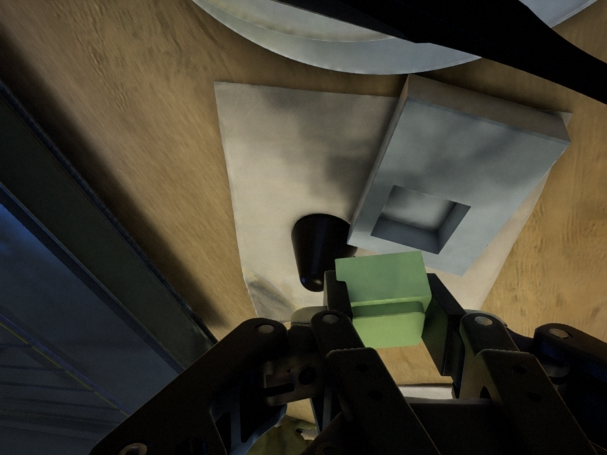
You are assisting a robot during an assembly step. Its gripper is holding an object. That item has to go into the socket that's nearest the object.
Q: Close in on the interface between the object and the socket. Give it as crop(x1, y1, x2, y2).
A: crop(200, 100, 500, 400)
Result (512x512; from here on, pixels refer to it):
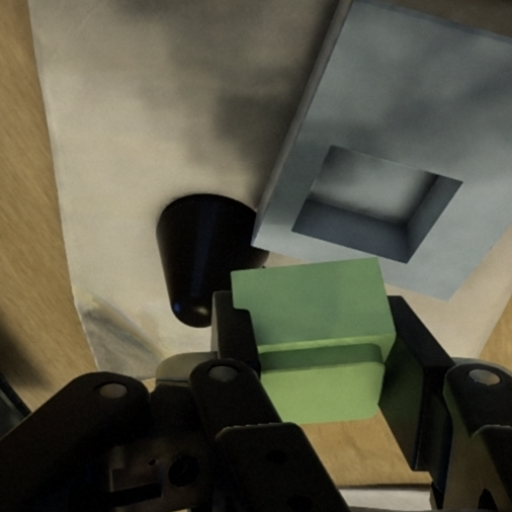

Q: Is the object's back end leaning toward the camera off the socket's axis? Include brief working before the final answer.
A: If it were straight, the object would be seen about 53° from end-on
It's seen about 58° from end-on
Its back end leans 58 - 53 = 5° away from the camera, so its leading end points toward the camera
Final answer: no

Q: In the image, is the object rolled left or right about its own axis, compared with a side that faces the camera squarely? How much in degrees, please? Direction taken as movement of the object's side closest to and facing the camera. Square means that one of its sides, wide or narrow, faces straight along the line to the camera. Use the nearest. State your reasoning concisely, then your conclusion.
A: Across its leading end, its midline runs from [236, 309] to [373, 296]
Square to the camera, that would run from [237, 312] to [373, 294]
So it's rolled about 4° right
Final answer: 4° right

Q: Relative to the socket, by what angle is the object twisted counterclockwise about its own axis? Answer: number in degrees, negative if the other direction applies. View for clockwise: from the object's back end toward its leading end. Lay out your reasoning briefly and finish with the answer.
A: Across its leading end, its midline runs from [236, 309] to [373, 296]
Matched to the socket, that would run from [238, 297] to [368, 308]
So it's rolled about 18° counterclockwise
Final answer: 18

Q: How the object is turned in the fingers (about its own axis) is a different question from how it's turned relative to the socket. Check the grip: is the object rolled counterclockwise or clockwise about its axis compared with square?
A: counterclockwise

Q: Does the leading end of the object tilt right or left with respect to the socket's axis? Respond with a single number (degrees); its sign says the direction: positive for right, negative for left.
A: -13

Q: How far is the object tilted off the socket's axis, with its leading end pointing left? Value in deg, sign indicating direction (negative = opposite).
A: 13

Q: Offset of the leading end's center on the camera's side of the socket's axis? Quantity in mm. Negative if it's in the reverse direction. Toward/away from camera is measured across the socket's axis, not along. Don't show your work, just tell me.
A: -0.9

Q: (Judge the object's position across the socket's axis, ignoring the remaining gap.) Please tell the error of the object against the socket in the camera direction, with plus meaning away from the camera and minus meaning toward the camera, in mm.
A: +0.9 mm

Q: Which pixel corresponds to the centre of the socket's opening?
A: [371, 208]

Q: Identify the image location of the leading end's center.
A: [304, 303]

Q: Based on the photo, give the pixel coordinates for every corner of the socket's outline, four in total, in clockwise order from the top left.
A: [331, 144], [463, 181], [406, 264], [290, 231]

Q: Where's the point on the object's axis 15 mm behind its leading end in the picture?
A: [313, 360]

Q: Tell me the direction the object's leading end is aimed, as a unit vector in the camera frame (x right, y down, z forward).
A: [-0.02, -0.77, 0.64]

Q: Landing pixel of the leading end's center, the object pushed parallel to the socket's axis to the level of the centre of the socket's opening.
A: [315, 206]

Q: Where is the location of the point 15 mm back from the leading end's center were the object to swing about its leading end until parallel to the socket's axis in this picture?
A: [298, 357]
